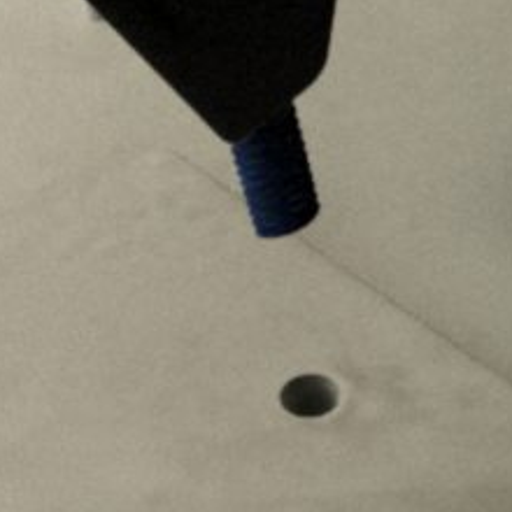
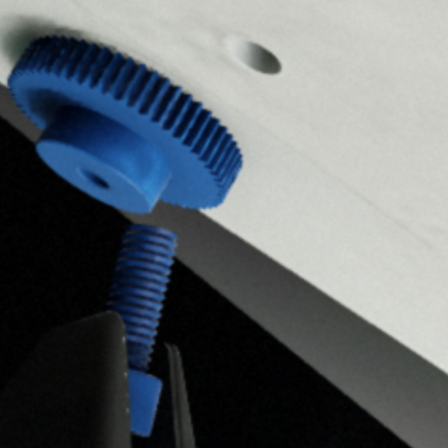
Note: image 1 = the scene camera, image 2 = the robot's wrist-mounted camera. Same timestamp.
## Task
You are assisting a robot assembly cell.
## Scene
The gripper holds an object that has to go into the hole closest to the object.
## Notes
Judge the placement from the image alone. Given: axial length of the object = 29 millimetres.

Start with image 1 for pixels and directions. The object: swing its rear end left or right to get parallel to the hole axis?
right
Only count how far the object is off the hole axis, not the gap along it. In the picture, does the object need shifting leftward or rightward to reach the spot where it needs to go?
It needs shifting rightward.
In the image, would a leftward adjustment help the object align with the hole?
No
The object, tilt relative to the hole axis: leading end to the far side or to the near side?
near side
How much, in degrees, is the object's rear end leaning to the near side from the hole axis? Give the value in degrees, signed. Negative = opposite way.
-10
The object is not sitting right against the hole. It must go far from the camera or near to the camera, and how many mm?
Far from the camera, by 4.2 mm.
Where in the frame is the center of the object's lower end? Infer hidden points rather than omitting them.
(287, 219)
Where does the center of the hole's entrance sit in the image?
(310, 395)
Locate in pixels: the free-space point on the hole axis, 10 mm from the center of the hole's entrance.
(309, 346)
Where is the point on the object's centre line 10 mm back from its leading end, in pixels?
(265, 141)
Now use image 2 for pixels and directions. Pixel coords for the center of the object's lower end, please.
(151, 232)
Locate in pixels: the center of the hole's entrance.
(255, 57)
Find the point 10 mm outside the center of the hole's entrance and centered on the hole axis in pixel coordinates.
(227, 107)
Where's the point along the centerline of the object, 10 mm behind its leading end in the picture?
(135, 299)
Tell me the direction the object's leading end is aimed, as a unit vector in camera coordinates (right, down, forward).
[0.23, -0.95, 0.23]
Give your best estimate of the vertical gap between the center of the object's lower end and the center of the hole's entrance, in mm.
34.6
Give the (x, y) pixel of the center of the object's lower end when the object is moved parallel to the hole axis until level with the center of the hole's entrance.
(257, 43)
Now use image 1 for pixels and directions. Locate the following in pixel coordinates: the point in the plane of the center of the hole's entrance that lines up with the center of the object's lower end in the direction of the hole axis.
(294, 416)
